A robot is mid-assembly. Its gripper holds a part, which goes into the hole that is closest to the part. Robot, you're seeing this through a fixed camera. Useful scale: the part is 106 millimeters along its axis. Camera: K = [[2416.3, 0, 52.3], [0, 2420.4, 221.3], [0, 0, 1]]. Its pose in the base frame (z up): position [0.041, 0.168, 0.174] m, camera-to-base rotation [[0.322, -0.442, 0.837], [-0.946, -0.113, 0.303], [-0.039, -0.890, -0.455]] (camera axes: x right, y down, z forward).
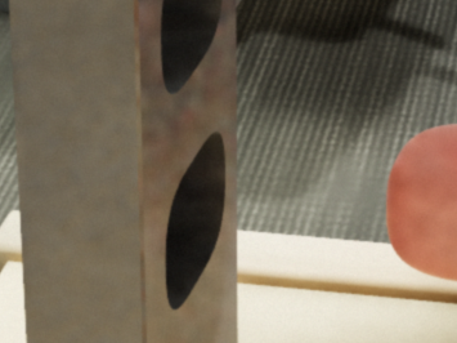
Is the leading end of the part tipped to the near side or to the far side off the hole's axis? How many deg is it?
0 degrees
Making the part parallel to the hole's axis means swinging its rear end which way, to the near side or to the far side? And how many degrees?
0 degrees
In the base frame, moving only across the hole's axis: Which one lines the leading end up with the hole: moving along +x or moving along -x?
+x
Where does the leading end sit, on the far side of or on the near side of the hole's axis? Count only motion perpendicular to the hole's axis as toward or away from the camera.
Near side
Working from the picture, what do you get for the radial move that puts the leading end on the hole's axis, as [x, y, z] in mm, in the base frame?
[1.3, 0.0, -10.2]
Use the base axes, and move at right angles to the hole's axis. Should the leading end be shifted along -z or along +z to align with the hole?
-z
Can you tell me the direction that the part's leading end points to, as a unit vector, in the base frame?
[-0.01, 1.00, 0.00]
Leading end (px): (389, 192)
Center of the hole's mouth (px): (196, 219)
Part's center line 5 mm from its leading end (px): (417, 195)
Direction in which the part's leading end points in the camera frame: [-0.95, -0.11, 0.30]
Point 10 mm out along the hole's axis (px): (250, 225)
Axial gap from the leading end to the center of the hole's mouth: 35 mm
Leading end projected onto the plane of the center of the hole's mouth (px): (193, 170)
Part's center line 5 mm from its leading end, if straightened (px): (417, 195)
